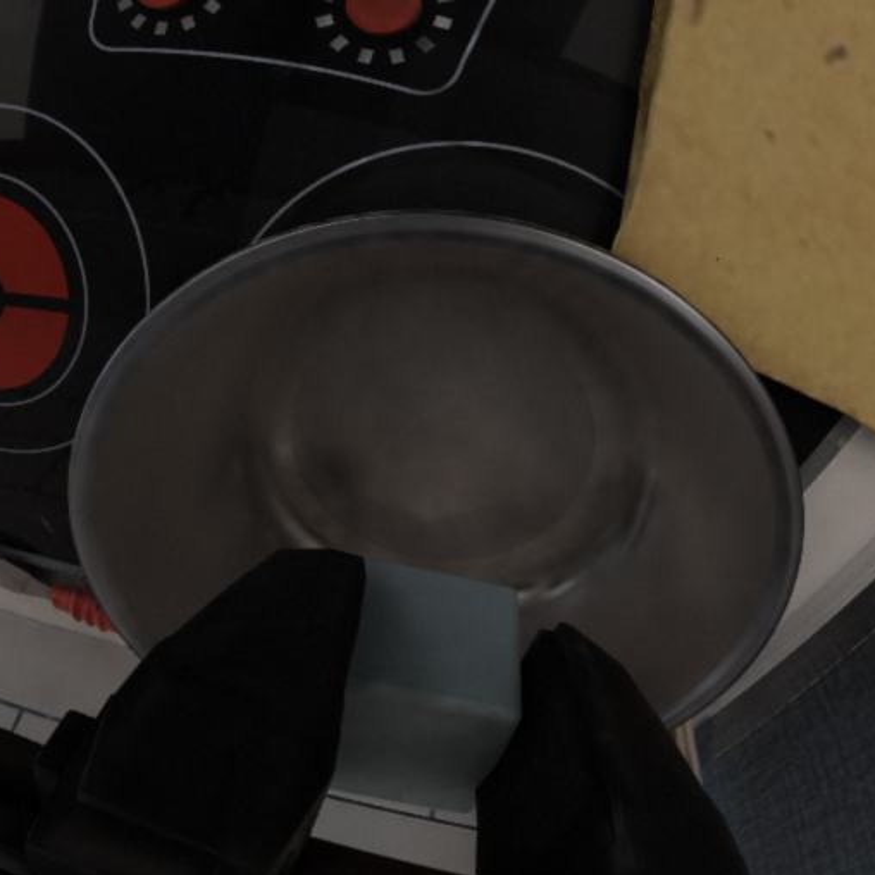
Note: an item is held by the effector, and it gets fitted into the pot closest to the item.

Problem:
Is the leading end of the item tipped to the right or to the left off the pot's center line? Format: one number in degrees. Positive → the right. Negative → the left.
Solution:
1
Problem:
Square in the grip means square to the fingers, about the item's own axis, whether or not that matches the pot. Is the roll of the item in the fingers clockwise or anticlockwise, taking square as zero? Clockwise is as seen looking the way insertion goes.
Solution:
anticlockwise
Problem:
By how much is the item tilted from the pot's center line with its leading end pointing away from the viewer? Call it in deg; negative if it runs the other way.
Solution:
6
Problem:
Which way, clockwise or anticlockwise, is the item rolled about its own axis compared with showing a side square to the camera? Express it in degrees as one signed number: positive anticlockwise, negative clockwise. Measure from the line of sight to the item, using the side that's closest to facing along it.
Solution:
-5
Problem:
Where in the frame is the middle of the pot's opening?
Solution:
[425, 614]
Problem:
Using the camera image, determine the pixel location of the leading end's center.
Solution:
[421, 628]
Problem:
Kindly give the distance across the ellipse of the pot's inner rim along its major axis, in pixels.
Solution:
700
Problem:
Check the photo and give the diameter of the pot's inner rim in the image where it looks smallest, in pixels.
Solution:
534
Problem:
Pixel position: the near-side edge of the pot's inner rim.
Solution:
[464, 241]
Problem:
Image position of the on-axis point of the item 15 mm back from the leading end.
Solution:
[411, 703]
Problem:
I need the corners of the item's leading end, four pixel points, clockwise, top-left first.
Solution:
[354, 549], [520, 584], [477, 693], [338, 665]
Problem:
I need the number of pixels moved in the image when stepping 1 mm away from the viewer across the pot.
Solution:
4.2
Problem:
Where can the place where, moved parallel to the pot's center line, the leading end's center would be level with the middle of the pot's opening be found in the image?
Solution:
[423, 615]
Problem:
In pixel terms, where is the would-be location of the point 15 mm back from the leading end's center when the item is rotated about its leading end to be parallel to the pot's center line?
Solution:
[413, 710]
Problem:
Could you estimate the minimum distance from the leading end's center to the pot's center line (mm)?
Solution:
0.4
